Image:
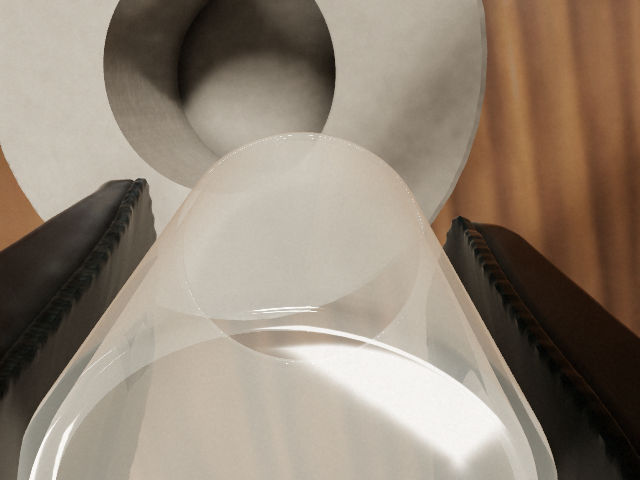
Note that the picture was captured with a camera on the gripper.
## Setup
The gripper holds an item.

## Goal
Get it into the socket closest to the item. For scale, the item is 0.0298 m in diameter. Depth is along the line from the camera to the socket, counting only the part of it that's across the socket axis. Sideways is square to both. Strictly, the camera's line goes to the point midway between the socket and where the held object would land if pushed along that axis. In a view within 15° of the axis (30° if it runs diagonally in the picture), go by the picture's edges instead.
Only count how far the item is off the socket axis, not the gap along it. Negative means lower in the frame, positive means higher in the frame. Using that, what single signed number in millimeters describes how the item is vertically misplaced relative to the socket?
-24 mm
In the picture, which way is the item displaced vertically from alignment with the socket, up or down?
Down
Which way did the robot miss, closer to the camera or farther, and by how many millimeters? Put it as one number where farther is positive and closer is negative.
-3 mm
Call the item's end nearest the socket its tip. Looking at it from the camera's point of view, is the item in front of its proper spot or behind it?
front
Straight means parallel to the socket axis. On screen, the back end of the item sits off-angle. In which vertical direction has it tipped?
Down
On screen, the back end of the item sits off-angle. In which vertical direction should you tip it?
Up
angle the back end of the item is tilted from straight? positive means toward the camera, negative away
+6°
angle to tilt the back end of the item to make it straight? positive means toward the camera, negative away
-6°
